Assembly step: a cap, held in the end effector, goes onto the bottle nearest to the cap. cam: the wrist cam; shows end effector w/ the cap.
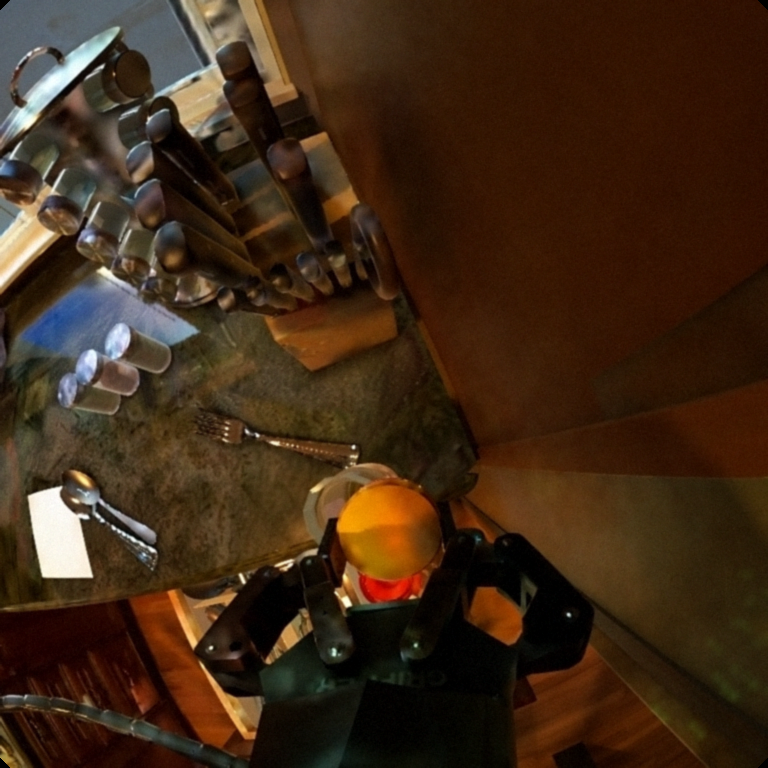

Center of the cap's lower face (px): (391, 524)
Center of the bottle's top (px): (342, 515)
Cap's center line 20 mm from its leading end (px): (388, 532)
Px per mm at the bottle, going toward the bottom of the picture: 1.7
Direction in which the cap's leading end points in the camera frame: [0.08, 0.16, 0.98]
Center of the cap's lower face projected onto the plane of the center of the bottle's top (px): (392, 522)
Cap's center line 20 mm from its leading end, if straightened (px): (388, 531)
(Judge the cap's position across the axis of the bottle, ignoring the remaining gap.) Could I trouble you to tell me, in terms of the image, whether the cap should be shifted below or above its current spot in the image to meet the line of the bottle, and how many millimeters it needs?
Above, 3.3 mm
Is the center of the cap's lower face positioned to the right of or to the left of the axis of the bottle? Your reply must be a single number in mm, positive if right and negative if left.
+28.2
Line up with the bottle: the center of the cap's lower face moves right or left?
Left
